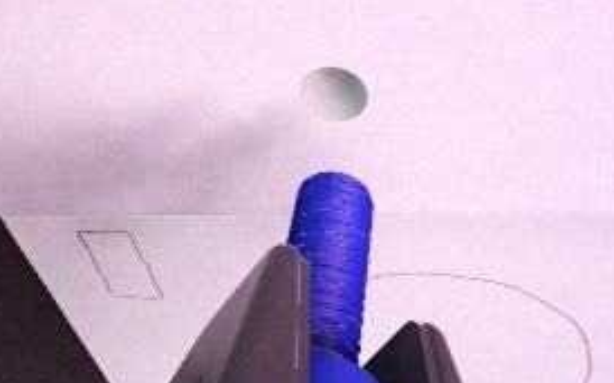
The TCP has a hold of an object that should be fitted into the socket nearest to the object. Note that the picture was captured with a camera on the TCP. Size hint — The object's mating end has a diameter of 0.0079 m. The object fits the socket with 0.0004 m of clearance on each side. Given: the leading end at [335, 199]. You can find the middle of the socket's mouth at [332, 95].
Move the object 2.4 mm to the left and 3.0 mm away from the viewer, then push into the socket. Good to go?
Yes. It's already straight, so go ahead.
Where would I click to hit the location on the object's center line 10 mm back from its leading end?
[322, 281]
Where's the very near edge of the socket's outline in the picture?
[337, 68]
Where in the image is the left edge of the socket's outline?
[299, 89]
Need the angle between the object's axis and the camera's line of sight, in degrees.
48
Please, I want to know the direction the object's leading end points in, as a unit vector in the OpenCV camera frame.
[0.15, -0.63, 0.77]
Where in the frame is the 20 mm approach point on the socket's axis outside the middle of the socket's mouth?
[309, 210]
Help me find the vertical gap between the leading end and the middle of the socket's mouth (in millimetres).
20.5
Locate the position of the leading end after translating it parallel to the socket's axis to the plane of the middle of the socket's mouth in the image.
[355, 81]
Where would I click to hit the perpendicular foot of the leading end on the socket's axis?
[308, 213]
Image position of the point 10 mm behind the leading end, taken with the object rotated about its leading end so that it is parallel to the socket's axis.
[322, 279]
